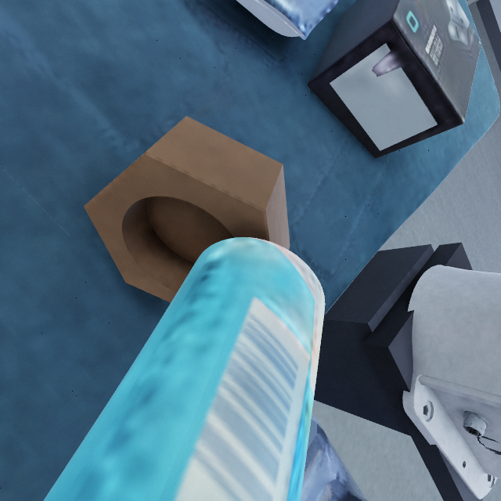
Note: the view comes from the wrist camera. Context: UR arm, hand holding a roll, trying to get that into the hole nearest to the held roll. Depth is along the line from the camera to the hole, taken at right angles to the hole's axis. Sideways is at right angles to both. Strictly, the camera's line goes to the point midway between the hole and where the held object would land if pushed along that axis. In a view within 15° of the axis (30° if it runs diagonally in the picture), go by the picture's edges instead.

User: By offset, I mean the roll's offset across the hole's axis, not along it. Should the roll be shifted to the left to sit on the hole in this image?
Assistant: Yes
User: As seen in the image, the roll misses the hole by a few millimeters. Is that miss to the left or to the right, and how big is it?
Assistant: To the right, 30 mm
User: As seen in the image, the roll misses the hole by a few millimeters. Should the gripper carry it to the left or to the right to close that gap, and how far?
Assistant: To the left, 30 mm
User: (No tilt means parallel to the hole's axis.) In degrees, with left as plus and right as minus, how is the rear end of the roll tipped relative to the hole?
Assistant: +3°
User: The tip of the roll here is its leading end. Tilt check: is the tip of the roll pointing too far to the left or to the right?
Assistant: right
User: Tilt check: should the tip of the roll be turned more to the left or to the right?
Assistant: left
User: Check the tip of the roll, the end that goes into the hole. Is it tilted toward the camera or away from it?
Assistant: Away from it
